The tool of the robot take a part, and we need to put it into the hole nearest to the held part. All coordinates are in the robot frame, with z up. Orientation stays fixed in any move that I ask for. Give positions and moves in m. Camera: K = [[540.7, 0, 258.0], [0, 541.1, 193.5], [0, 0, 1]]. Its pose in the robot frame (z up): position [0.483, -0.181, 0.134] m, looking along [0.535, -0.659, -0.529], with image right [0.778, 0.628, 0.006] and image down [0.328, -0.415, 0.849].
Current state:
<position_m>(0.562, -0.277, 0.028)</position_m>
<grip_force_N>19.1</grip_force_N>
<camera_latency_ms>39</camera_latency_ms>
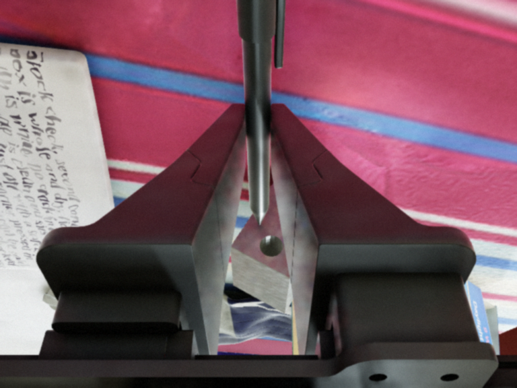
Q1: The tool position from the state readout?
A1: (0.562, -0.277, 0.028)

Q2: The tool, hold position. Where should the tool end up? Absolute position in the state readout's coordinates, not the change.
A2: (0.562, -0.277, 0.028)

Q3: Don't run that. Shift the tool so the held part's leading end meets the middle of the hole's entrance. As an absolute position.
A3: (0.566, -0.274, 0.037)
